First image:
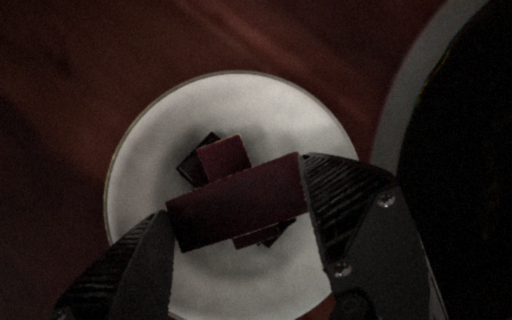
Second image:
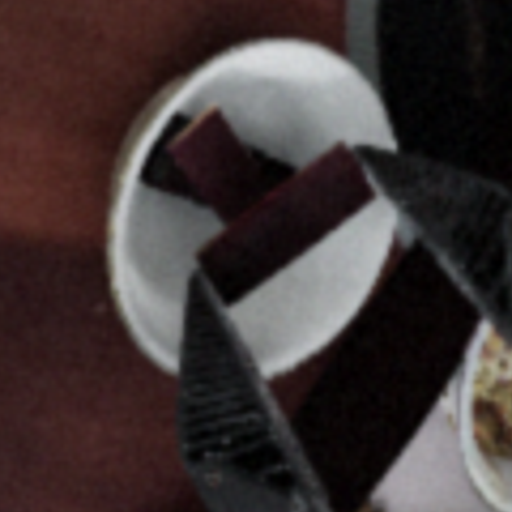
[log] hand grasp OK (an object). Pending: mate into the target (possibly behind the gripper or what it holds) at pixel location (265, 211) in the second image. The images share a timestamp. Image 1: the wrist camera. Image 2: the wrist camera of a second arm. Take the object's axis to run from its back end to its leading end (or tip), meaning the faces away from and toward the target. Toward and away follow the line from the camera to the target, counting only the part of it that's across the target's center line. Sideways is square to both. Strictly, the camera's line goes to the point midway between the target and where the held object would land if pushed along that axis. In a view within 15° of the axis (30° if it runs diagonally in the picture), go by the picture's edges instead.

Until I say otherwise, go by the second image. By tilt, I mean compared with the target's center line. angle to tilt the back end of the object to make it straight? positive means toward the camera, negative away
-5.9°
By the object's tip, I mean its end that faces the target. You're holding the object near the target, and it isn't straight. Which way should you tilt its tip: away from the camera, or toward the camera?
toward
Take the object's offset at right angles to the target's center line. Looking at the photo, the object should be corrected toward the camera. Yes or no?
Yes
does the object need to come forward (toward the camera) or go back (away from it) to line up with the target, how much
forward, 0.8 mm
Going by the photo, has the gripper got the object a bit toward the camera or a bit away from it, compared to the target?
A bit away from the camera, 0.8 mm.
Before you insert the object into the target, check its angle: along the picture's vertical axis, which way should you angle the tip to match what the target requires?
Down
